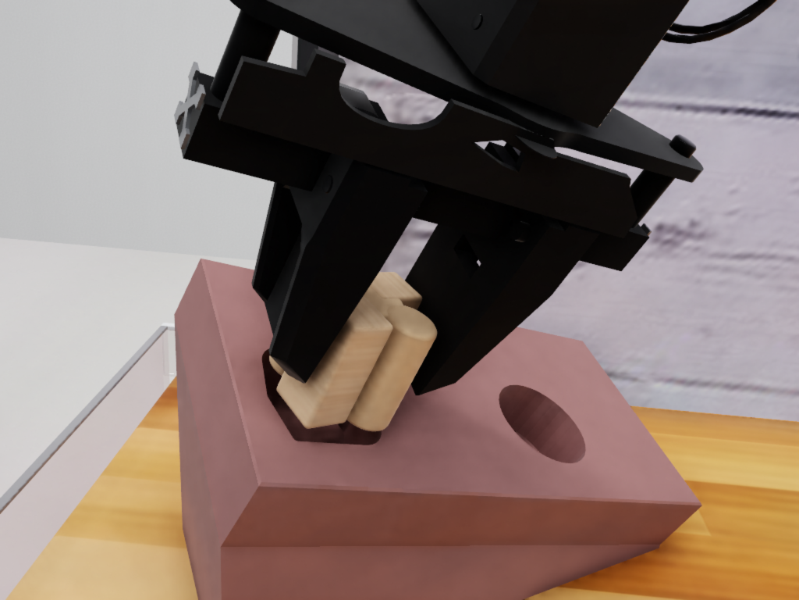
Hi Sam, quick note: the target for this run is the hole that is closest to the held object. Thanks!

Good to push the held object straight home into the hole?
Not yet. Tilt the held object's rear end 5° to the right and 4° toward the viewer, pivoting on its leading end. Move the held object 0.6 mm to the left. Then push it straight in.

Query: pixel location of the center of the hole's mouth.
(324, 395)

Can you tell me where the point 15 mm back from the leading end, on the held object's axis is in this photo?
(356, 338)

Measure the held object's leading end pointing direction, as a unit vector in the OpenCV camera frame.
[-0.41, 0.81, 0.41]

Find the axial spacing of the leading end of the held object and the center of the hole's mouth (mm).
1.9 mm

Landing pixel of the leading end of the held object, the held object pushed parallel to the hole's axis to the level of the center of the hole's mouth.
(326, 397)
